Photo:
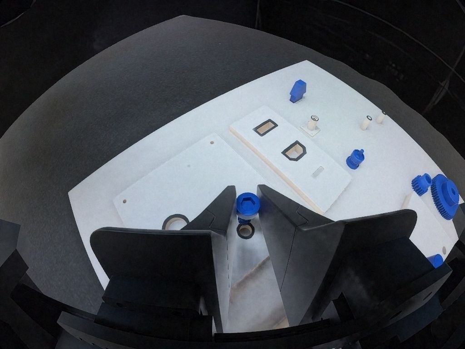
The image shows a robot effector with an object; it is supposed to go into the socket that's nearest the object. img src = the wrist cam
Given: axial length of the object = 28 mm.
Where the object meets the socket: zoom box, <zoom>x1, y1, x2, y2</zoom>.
<zoom>200, 170, 300, 270</zoom>
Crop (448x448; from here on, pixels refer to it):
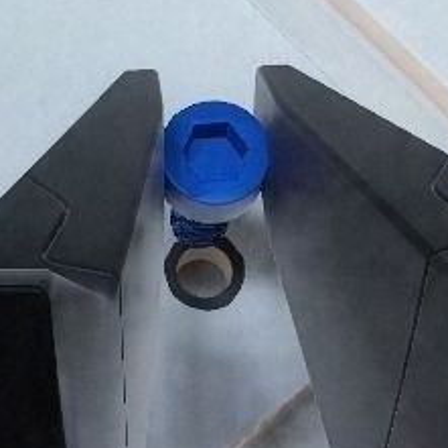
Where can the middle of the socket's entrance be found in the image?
(204, 270)
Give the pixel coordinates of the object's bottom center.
(198, 221)
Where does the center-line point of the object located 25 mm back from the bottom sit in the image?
(210, 159)
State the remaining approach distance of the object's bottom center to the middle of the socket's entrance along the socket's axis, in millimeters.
Unclear when looking along the axis: about 4 to 19 mm. A side view would help.
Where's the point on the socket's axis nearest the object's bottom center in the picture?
(212, 246)
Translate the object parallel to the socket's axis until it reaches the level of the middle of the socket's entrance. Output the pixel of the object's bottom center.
(192, 247)
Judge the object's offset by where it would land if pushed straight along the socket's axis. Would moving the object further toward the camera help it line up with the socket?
Yes
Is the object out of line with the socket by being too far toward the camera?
No
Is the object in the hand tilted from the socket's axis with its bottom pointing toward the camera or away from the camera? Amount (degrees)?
away, 1°
